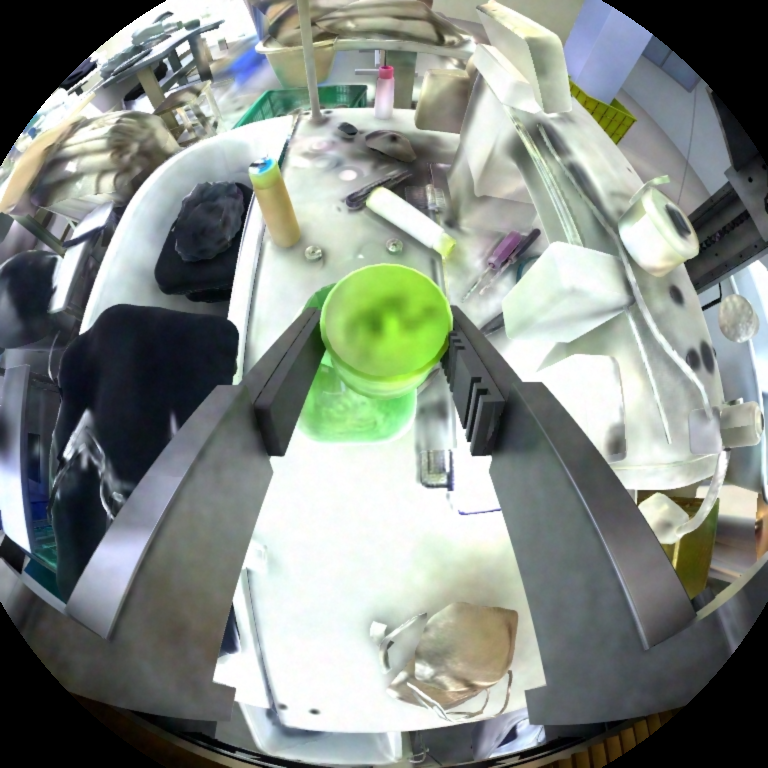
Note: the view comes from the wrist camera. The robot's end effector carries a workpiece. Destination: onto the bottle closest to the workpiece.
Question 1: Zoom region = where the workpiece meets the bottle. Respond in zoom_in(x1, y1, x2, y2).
zoom_in(220, 230, 530, 540)
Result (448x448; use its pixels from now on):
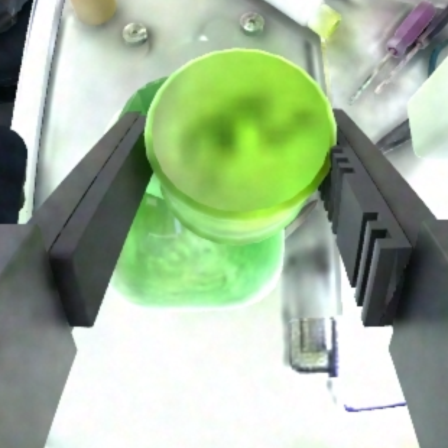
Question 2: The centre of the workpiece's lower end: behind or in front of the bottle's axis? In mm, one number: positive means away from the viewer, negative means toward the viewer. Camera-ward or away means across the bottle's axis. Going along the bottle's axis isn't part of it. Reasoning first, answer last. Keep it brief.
Bottom at (234, 170), bottle at (172, 122)
Gap along the axis ≈ 3.9 mm
Pushed straight on, it lands at (234, 175)
Its miss has a component of 57.7 px toward the viewer
Scale that way ≈ 3.63 px/mm
Offset = 57.7 / 3.63 = 15.9 mm
Final answer: -15.9
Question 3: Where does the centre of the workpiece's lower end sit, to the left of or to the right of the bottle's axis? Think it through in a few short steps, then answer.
Bottom at (234, 170), bottle at (172, 122)
Gap along the axis ≈ 3.9 mm
Pushed straight on, it lands at (234, 175)
Its miss has a component of 57.5 px to the right
Scale that way ≈ 3.9 px/mm
Offset = 57.5 / 3.9 = 14.7 mm
Final answer: right
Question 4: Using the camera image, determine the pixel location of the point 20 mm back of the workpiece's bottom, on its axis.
(232, 141)
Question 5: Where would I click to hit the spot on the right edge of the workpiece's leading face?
(310, 163)
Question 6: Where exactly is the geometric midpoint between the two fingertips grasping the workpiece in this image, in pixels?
(234, 136)
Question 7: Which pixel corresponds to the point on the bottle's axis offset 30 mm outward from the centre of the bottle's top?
(159, 61)
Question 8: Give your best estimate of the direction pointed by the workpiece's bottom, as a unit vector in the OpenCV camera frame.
[0.02, 0.17, 0.99]
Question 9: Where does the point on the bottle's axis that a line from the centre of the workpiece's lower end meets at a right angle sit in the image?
(171, 115)
